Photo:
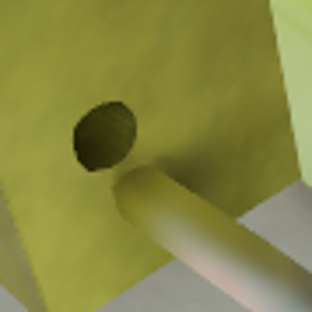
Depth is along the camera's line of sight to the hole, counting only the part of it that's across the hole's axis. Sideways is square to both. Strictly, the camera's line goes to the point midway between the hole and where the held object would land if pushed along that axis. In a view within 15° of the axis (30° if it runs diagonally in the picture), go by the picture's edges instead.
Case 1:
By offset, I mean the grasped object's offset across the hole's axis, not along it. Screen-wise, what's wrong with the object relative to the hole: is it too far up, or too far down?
It's too far down on the screen.
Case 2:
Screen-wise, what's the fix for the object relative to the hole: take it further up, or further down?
Take it further up on the screen.
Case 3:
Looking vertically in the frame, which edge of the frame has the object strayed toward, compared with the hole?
The bottom edge
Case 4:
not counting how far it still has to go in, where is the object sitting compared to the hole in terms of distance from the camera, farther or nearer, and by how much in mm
farther, 6 mm
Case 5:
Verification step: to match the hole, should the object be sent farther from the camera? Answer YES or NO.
NO
